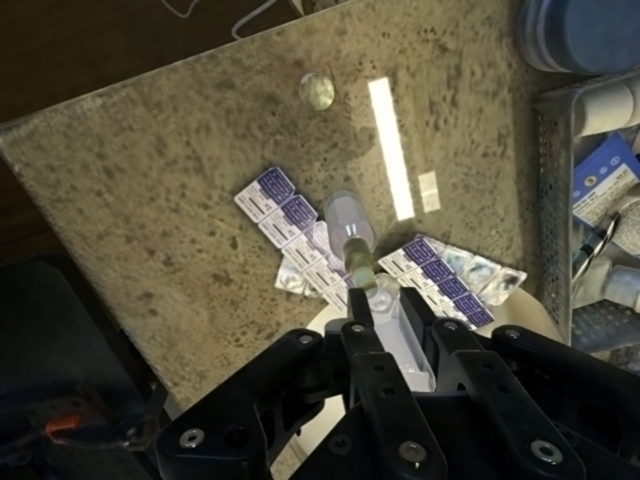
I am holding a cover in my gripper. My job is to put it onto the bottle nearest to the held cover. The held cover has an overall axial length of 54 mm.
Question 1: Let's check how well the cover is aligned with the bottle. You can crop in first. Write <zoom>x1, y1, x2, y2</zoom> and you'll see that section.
<zoom>310, 260, 440, 390</zoom>
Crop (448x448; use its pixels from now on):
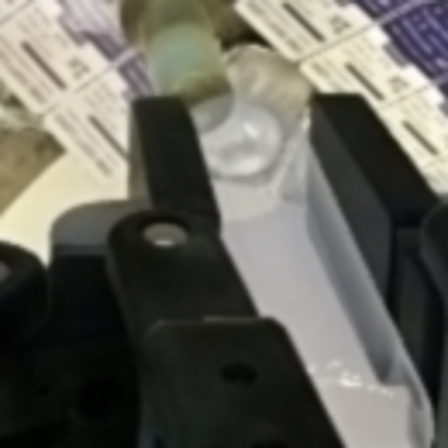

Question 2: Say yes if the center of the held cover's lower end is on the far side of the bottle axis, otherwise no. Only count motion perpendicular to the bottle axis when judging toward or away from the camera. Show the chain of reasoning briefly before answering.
Leading end at x=234, y=158, bottle at x=197, y=106
Gap along the axis ≈ 17.4 mm
Pushed straight on, it lands at x=213, y=91
Its miss has a component of 10.7 px to the near side
Scale that way ≈ 5.33 px/mm
Offset = 10.7 / 5.33 = 2.0 mm
Final answer: No

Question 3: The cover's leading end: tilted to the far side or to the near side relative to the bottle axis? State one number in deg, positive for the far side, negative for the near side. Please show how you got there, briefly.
If it were straight, the cover would be seen about 38° from end-on
It's seen about 33° from end-on
Its back end leans 38 - 33 = 5° to the near side, so its leading end points to the far side
Final answer: 5

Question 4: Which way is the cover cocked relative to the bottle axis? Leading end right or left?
Left

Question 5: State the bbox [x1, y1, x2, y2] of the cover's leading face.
[160, 93, 308, 220]

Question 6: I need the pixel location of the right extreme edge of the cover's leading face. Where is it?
x=306, y=137

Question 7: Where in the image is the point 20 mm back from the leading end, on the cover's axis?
x=264, y=241

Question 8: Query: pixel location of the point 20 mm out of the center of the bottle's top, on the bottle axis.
x=219, y=186

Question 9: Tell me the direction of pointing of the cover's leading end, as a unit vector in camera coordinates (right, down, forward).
[-0.04, -0.35, 0.94]

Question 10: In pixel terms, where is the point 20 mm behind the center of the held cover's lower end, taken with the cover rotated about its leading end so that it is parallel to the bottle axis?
x=263, y=252

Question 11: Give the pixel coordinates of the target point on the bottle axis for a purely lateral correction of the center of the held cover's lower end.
x=216, y=174
